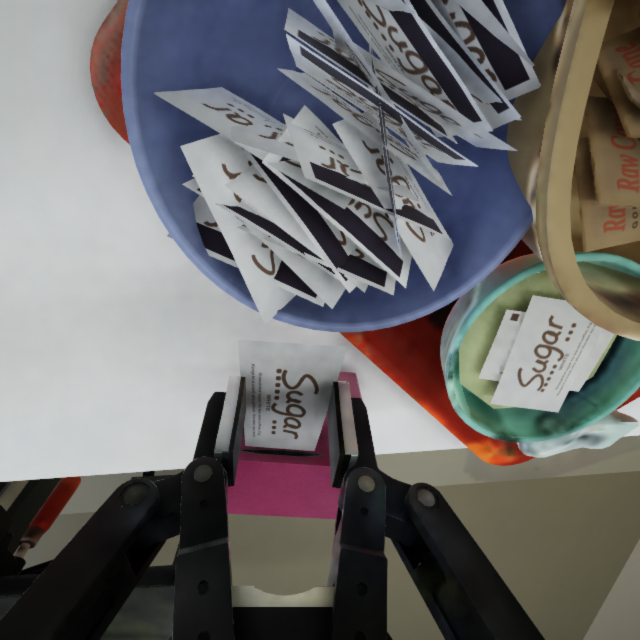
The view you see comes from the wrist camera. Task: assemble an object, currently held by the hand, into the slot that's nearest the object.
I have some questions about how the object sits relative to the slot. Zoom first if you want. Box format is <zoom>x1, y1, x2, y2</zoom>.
<zoom>190, 300, 390, 500</zoom>
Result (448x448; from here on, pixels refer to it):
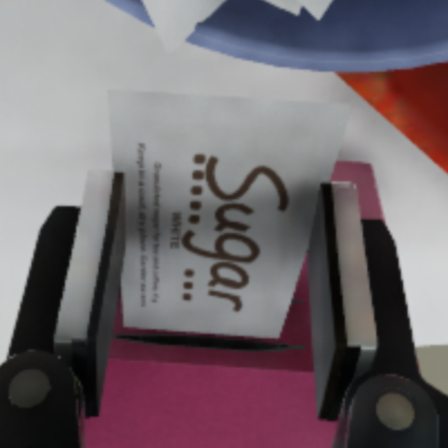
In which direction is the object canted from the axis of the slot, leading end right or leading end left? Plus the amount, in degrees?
left, 0.7 degrees
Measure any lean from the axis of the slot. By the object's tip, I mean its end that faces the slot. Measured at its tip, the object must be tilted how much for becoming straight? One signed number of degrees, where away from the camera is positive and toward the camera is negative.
-8.0°
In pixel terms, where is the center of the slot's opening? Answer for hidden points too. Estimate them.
(203, 342)
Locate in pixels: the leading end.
(202, 332)
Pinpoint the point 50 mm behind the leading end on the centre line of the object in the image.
(225, 158)
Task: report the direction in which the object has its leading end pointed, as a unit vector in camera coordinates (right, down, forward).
[-0.15, 0.83, 0.54]
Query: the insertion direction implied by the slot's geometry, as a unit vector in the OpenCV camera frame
[-0.13, 0.90, 0.42]
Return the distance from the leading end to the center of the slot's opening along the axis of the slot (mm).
2 mm
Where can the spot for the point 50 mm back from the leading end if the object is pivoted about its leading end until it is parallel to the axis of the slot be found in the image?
(224, 135)
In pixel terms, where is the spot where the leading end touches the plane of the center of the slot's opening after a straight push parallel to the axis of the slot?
(201, 341)
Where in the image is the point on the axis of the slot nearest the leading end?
(204, 333)
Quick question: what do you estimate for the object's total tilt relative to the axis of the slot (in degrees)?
8.0 degrees
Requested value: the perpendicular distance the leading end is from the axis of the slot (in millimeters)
1 mm
